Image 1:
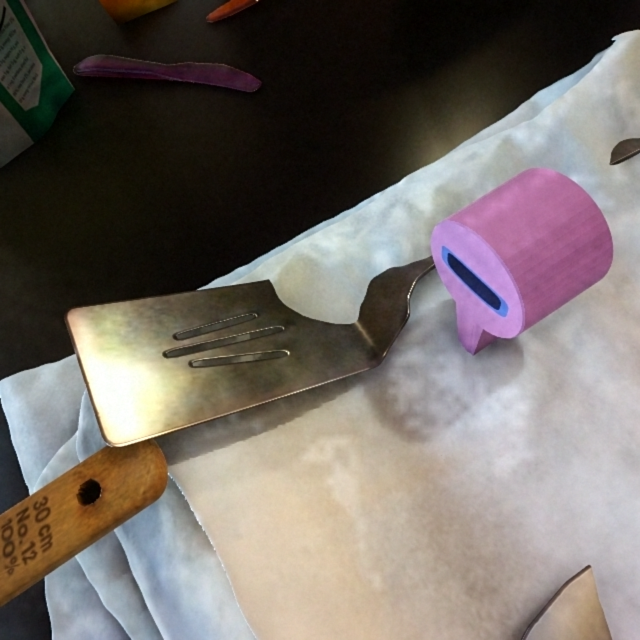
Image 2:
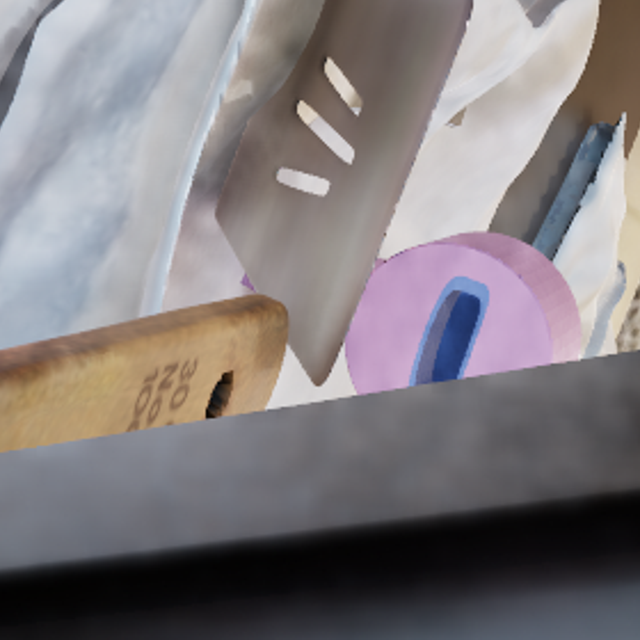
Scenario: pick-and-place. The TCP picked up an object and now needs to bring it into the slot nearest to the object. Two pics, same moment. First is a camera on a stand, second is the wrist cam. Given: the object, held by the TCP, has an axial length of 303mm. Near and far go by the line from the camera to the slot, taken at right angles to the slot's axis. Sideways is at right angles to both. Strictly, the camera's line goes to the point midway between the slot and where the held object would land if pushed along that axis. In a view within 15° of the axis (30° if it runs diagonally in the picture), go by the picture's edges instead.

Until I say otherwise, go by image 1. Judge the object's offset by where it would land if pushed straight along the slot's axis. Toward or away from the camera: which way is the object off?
Away from the camera
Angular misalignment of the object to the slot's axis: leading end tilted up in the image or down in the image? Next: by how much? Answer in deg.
Up, 1°
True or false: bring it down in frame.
True
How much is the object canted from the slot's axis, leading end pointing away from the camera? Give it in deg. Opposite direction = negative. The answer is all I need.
-2
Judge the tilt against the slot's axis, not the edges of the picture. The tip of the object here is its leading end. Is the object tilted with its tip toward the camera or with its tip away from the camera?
It's tilted 2° with its tip toward the camera.
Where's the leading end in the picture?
(159, 454)
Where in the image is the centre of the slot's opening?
(472, 281)
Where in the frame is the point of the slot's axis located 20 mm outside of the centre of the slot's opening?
(417, 317)
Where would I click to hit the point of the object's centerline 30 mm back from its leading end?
(65, 516)
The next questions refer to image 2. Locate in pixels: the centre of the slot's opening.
(445, 348)
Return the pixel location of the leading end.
(257, 368)
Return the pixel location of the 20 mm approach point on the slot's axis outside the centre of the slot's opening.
(417, 362)
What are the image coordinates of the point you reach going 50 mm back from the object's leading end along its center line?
(87, 427)
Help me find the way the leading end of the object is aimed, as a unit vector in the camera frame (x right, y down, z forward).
[0.44, 0.01, 0.90]
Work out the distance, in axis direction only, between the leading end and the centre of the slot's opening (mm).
102.6 mm
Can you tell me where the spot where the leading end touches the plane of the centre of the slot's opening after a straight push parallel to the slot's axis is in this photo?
(443, 292)
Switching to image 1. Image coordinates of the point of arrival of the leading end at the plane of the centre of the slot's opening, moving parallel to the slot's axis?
(450, 269)
